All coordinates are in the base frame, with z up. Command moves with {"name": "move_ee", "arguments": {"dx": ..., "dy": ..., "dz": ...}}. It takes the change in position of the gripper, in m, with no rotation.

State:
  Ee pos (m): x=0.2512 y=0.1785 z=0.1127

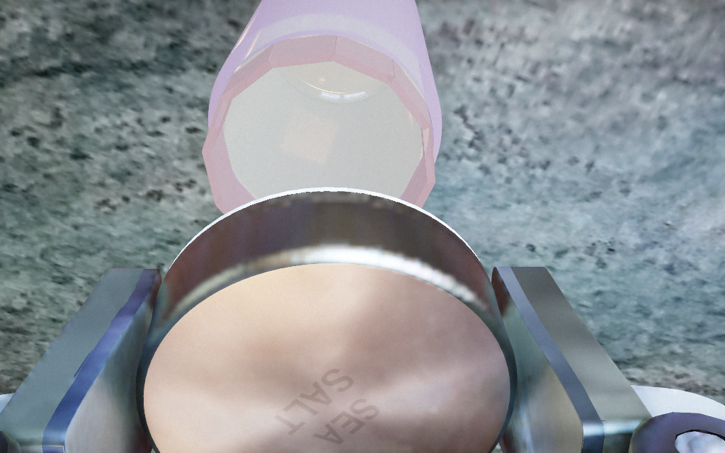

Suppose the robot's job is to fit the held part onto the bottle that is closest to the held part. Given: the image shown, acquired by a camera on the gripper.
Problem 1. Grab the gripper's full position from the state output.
x=0.2512 y=0.1785 z=0.1127
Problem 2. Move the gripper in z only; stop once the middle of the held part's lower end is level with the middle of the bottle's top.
{"name": "move_ee", "arguments": {"dx": 0.0000, "dy": 0.0000, "dz": -0.0321}}
